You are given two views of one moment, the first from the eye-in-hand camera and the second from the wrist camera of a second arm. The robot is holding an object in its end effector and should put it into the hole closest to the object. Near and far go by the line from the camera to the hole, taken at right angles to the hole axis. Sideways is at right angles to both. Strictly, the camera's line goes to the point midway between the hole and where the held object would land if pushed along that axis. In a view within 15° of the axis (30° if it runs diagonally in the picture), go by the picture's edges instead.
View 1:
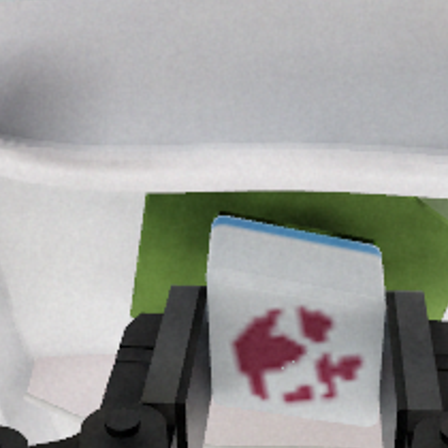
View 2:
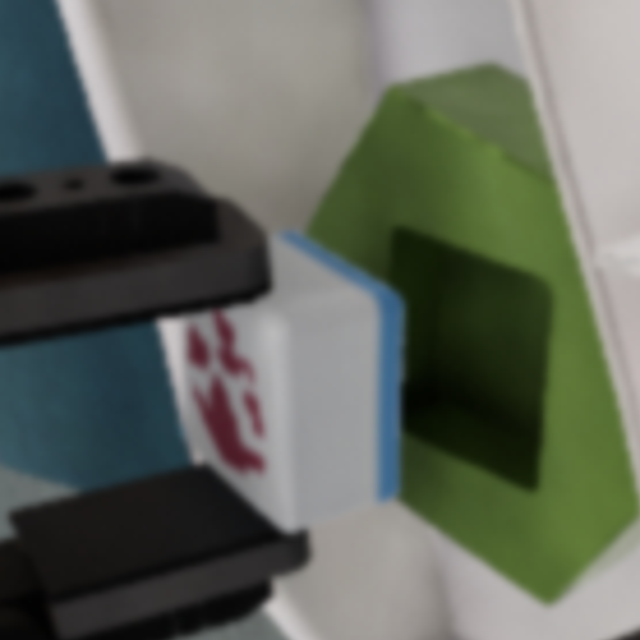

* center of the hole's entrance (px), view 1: [295, 282]
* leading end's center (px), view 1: [296, 291]
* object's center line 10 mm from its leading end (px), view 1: [296, 324]
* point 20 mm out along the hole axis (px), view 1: [292, 358]
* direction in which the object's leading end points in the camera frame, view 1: [0.00, -0.62, 0.79]
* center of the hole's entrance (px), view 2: [459, 357]
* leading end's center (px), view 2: [346, 359]
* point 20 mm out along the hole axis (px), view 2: [348, 404]
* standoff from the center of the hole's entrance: 12.0 mm
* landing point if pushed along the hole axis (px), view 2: [410, 334]
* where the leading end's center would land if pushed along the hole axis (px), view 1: [298, 246]
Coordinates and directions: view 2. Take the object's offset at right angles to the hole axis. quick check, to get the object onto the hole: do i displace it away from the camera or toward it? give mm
toward the camera, 8.5 mm
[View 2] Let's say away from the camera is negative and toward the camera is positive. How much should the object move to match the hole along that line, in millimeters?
+8.5 mm
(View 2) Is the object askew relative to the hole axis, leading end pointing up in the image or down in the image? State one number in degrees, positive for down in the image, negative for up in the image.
5.7
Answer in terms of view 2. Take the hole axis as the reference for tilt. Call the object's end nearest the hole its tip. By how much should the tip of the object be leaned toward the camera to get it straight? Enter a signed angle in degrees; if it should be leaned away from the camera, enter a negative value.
-7.0°
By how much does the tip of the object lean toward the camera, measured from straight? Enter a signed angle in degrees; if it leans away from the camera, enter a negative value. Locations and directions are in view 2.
7.0°
